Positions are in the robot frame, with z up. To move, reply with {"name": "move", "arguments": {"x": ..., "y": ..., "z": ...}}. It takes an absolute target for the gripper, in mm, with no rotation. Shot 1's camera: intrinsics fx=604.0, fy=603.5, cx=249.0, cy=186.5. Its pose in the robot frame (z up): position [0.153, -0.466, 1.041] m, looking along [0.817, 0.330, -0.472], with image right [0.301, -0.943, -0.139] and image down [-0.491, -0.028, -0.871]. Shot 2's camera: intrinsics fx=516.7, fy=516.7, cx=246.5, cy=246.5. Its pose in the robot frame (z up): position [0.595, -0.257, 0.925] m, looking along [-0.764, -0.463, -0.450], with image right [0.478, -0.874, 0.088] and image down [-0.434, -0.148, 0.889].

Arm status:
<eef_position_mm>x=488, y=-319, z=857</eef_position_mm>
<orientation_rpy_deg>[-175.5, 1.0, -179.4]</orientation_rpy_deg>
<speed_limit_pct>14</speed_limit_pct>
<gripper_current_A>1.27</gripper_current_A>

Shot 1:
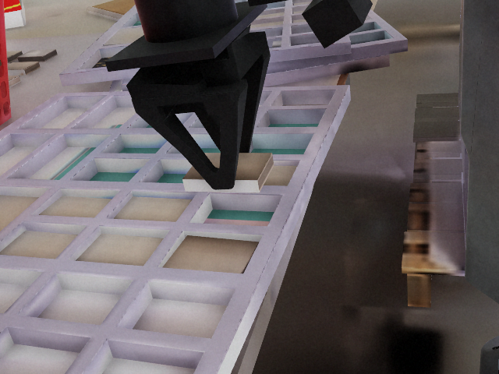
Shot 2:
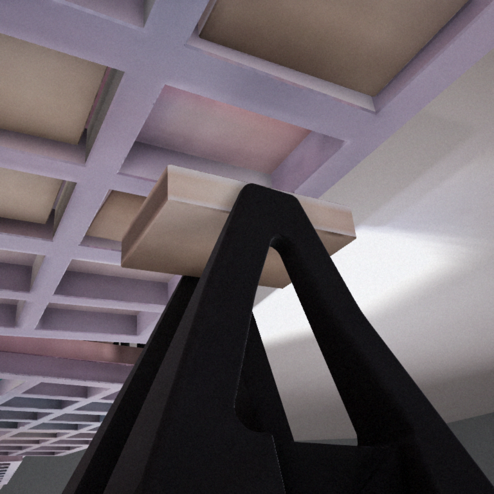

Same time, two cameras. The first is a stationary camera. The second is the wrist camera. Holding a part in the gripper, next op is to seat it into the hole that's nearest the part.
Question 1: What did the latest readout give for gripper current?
1.27 A
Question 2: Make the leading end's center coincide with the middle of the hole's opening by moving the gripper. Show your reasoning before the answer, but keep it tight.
Now at x=488, y=-319, z=857
Move by x=-2, y=-1, z=-23
x: 488 - 2 = 486
y: -319 - 1 = -320
z: 857 - 23 = 834
So: {"name": "move", "arguments": {"x": 486, "y": -320, "z": 834}}
